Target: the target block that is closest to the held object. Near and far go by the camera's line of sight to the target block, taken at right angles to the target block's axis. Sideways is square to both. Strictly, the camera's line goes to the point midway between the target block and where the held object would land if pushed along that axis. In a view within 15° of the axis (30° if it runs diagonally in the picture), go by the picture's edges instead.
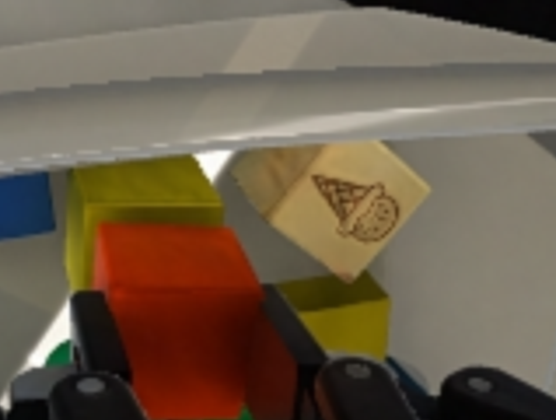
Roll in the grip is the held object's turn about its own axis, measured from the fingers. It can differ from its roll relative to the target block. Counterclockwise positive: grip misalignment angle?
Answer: -3°

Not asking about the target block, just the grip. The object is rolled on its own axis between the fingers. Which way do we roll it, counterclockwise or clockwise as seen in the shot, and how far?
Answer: Counterclockwise, 3°

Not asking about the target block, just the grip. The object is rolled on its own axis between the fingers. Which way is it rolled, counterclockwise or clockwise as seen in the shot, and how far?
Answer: Clockwise, 3°

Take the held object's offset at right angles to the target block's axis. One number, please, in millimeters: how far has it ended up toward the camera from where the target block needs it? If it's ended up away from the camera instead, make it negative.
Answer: -2.2 mm
